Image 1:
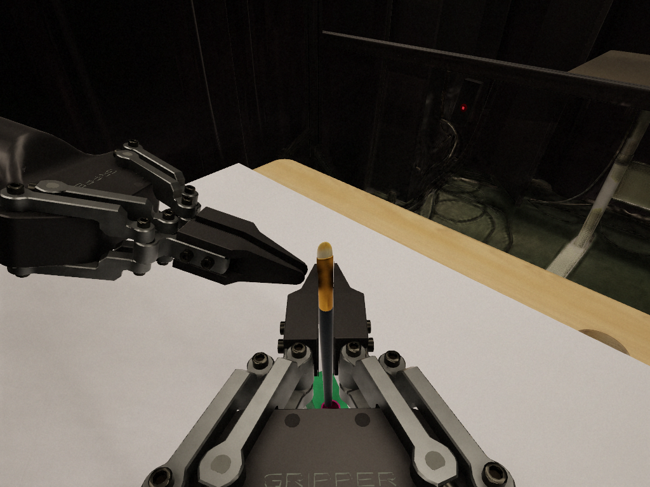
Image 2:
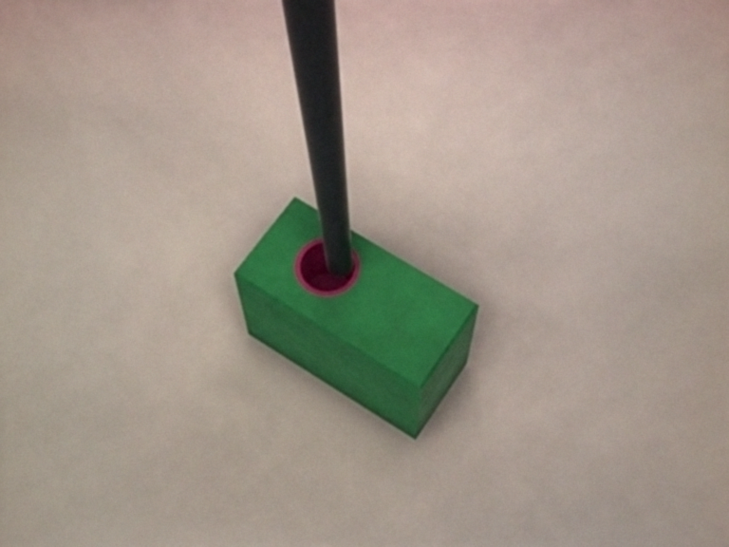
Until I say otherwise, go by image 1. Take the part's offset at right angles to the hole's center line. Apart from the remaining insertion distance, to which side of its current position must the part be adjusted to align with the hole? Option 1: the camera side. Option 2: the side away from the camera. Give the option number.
1

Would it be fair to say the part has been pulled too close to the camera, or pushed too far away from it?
pushed

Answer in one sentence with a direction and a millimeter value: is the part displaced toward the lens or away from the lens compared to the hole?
It is displaced 2.4 mm away from the lens.

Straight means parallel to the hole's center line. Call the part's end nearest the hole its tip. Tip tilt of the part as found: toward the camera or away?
As found, the tip is tilted 5° away from the camera.

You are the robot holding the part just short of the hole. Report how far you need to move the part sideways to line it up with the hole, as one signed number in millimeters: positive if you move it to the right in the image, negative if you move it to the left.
+1.7 mm

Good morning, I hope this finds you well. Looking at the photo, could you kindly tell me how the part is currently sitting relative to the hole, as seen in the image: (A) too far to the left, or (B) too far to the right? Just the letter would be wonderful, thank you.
A
